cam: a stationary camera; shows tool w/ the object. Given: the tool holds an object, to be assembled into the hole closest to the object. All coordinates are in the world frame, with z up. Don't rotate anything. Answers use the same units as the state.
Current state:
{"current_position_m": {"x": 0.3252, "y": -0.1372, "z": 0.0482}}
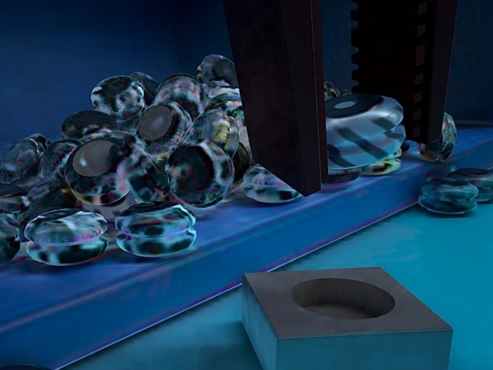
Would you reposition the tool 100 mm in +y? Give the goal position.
{"x": 0.3252, "y": -0.0372, "z": 0.0482}
